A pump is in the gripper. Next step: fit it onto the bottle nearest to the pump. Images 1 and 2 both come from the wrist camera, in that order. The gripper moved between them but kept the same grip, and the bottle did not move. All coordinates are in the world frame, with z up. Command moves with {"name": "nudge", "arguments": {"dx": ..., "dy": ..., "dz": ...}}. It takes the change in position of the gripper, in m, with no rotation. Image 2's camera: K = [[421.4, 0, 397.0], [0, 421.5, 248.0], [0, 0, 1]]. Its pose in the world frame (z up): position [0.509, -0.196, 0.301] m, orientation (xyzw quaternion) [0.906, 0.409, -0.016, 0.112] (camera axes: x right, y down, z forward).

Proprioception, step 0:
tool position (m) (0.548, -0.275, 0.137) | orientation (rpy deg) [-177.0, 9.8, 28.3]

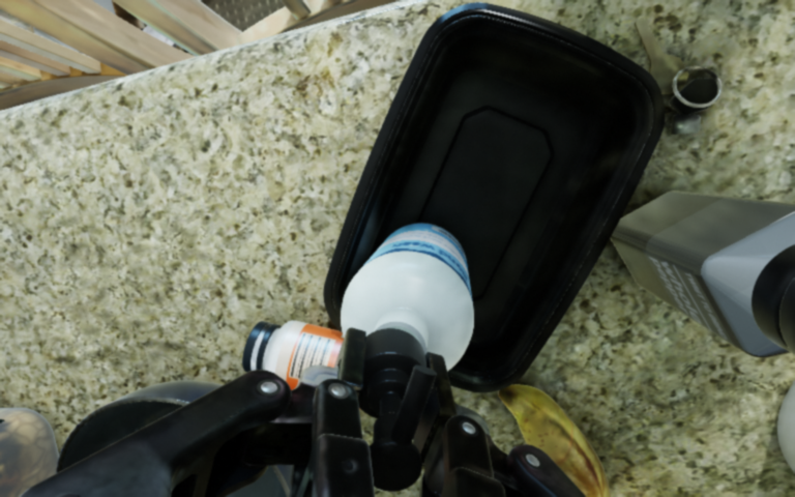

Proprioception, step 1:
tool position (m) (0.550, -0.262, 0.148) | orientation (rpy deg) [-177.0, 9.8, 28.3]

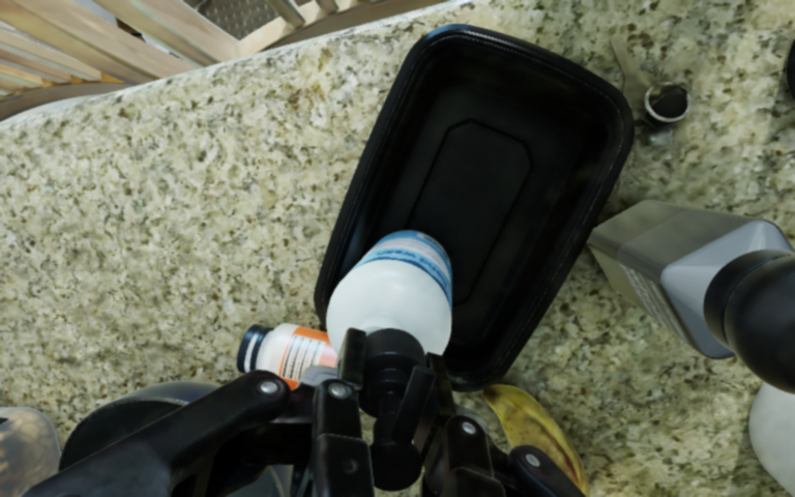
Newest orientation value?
[-177.0, 9.8, 28.3]

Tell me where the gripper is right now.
(0.550, -0.262, 0.148)

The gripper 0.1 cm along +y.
{"name": "nudge", "arguments": {"dx": 0.000, "dy": 0.001, "dz": 0.000}}
